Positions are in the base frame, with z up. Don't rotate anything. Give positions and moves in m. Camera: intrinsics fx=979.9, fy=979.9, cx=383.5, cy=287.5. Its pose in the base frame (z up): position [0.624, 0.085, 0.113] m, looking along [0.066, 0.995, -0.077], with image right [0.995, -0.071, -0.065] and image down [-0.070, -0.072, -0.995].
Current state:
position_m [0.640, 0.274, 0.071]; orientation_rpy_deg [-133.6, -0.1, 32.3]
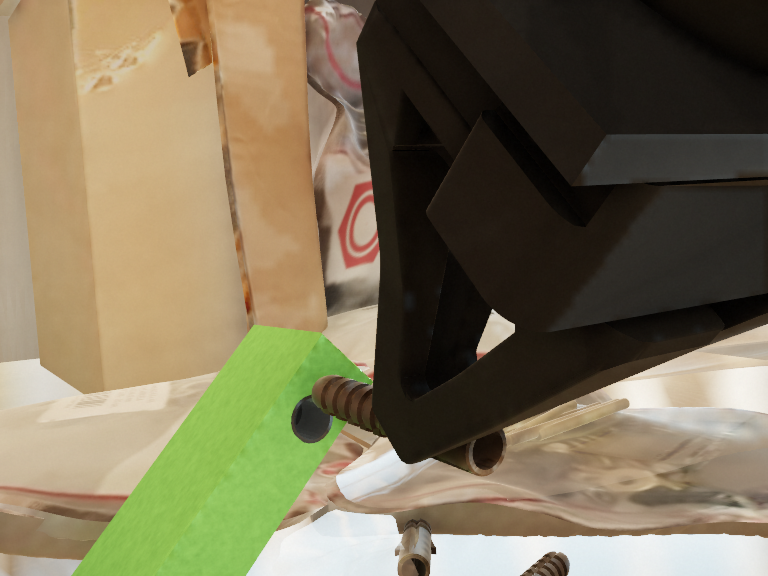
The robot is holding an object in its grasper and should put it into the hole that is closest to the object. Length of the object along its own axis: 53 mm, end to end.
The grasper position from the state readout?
[0.640, 0.274, 0.071]

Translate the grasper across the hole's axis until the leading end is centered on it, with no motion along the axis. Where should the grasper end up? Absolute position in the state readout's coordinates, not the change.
[0.644, 0.276, 0.062]
